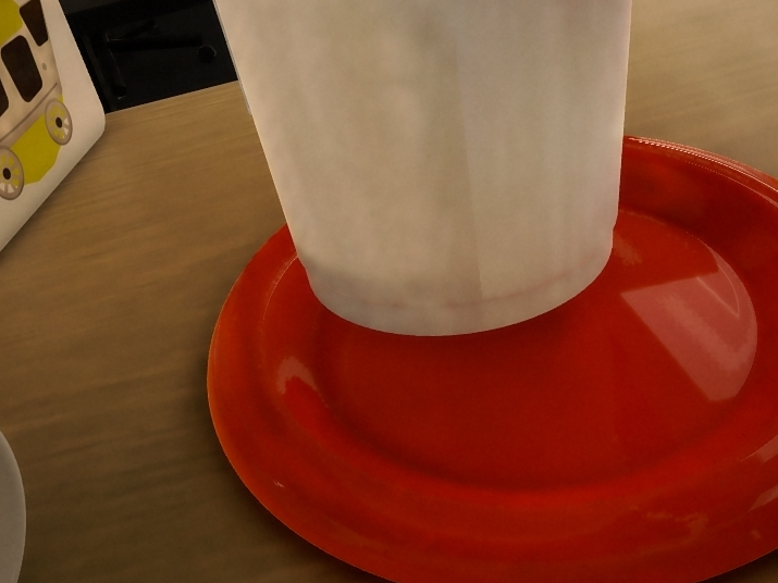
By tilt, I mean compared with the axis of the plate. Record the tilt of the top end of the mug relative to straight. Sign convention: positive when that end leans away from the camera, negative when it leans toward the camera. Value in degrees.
4.5°

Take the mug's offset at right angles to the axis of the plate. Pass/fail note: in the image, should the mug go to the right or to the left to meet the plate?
To the right

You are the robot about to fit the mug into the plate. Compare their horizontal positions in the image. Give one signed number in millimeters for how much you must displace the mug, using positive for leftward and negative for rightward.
-12.5 mm

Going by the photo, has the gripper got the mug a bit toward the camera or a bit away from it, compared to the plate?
A bit away from the camera, 7.5 mm.

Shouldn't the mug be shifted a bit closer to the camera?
Yes
